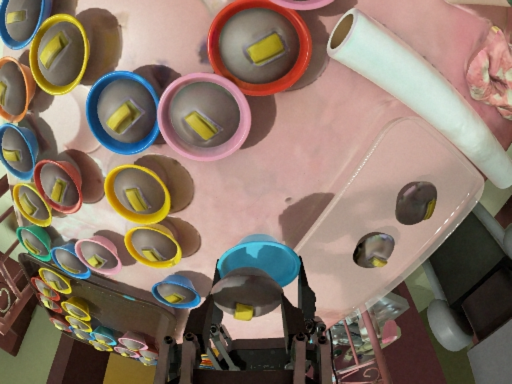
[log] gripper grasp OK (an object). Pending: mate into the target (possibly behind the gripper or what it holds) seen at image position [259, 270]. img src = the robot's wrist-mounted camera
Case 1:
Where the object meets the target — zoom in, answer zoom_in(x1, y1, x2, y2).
zoom_in(130, 150, 320, 340)
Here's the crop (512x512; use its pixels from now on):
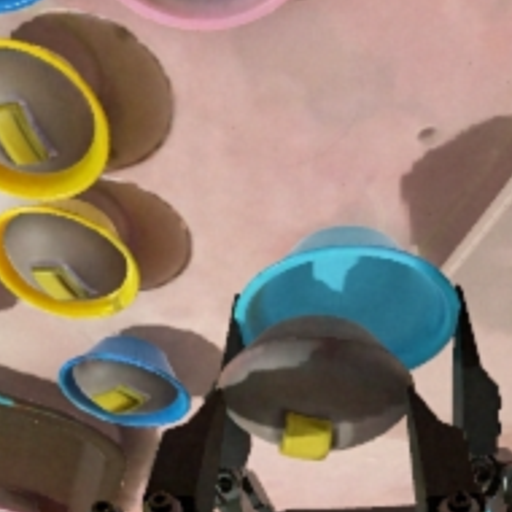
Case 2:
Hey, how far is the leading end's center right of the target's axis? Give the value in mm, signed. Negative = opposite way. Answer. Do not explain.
-10.7
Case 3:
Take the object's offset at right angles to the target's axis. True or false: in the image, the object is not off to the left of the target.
False
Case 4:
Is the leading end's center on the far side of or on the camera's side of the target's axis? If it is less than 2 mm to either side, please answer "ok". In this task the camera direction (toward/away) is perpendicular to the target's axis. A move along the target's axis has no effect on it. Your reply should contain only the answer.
far side
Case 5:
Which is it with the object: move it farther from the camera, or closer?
Move it closer to the camera, 4.0 mm.
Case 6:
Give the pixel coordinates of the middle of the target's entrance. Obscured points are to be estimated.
[349, 325]
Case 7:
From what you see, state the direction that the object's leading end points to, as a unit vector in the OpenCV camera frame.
[-0.01, -0.55, 0.83]
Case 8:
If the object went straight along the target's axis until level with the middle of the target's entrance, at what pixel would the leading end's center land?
[317, 333]
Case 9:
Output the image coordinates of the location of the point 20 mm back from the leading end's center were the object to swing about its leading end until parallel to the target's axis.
[318, 401]
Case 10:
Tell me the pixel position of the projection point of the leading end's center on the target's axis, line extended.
[350, 343]
